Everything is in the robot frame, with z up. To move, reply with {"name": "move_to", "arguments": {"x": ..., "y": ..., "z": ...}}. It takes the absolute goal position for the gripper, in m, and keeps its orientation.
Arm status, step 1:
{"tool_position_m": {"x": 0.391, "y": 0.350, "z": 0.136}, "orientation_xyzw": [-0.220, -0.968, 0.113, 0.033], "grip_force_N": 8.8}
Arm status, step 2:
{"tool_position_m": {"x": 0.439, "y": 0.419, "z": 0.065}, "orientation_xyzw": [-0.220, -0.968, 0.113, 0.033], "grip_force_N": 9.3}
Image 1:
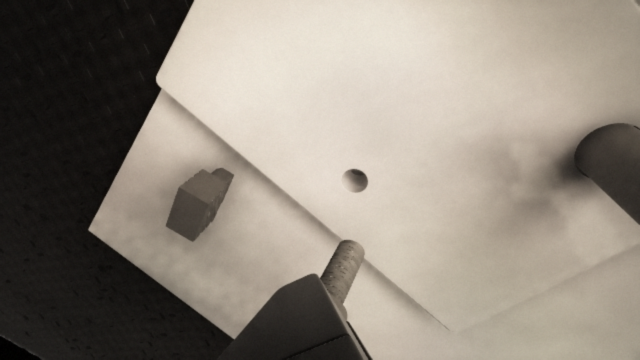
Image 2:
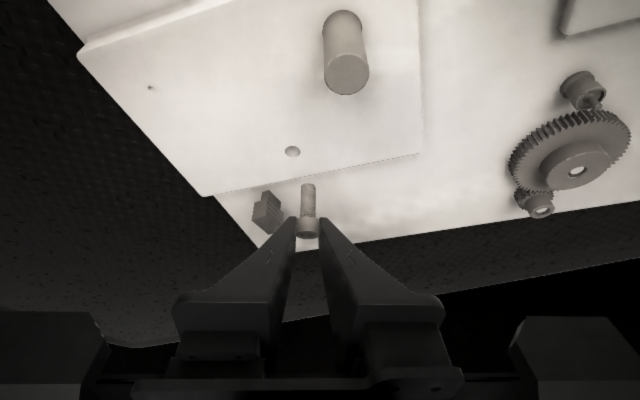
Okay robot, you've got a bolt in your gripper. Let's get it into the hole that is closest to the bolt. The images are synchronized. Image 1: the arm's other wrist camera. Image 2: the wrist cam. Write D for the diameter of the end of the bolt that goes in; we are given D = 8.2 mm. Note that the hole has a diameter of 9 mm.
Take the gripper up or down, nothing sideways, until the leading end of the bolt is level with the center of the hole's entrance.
{"name": "move_to", "arguments": {"x": 0.439, "y": 0.419, "z": 0.040}}

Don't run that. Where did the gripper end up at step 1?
{"x": 0.391, "y": 0.350, "z": 0.136}
